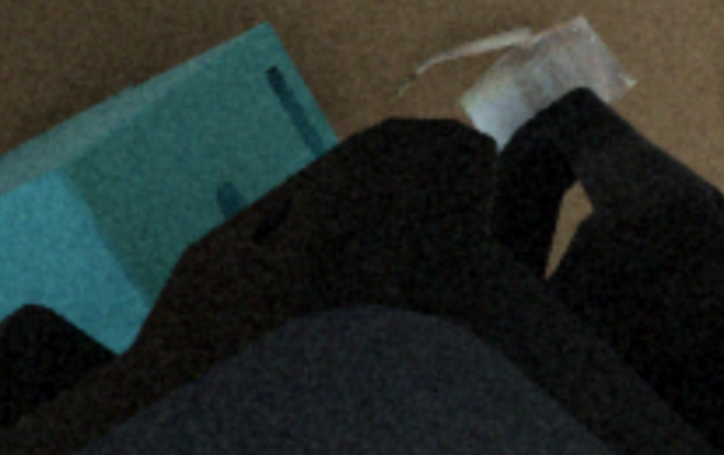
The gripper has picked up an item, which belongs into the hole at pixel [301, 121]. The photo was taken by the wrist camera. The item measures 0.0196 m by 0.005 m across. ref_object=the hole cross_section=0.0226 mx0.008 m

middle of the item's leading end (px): (479, 131)
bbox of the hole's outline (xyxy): [263, 63, 336, 181]
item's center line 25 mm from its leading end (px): (605, 55)
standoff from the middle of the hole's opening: 30.2 mm
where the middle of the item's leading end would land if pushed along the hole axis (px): (323, 207)
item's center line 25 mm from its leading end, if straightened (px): (611, 67)
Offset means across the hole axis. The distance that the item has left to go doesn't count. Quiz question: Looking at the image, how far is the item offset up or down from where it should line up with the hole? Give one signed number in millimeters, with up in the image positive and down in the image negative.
-15.3 mm
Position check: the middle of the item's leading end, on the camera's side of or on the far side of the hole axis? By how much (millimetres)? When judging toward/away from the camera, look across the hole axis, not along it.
camera's side, 9.3 mm
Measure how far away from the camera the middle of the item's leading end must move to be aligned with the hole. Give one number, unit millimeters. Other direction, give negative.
9.3
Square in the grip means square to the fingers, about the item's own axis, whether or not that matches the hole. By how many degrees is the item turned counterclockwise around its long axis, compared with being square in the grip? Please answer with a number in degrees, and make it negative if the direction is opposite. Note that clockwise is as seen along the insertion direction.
-7
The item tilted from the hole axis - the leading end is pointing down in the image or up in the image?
down
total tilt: 6 degrees
